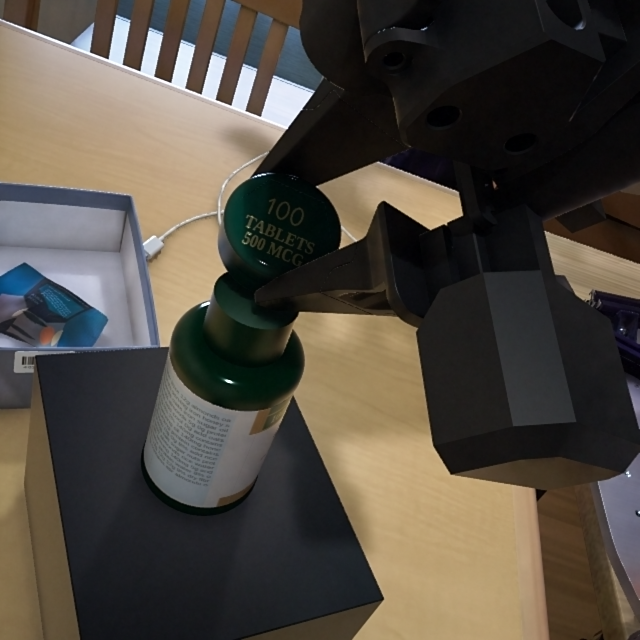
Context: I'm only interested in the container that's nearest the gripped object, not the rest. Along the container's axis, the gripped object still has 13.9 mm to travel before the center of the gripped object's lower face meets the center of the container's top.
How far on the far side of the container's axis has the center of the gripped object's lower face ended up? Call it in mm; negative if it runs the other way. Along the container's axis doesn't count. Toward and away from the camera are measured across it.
12.1
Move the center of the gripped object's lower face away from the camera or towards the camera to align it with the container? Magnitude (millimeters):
Towards, 12.1 mm
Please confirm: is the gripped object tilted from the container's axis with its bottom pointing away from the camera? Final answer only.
Yes
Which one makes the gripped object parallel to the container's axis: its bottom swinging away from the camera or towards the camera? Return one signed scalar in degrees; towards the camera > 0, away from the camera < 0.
23
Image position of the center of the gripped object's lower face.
[273, 247]
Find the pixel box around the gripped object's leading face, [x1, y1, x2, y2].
[217, 198, 327, 298]
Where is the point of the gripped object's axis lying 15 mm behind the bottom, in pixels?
[283, 225]
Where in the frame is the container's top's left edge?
[214, 282]
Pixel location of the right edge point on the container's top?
[299, 312]
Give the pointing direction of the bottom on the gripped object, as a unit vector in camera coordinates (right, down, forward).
[-0.27, 0.39, 0.88]
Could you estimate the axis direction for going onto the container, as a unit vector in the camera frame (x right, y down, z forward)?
[-0.31, 0.71, 0.64]
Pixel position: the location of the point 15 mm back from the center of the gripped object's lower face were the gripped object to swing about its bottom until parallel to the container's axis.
[285, 213]
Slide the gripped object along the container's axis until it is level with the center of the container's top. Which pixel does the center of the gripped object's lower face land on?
[263, 277]
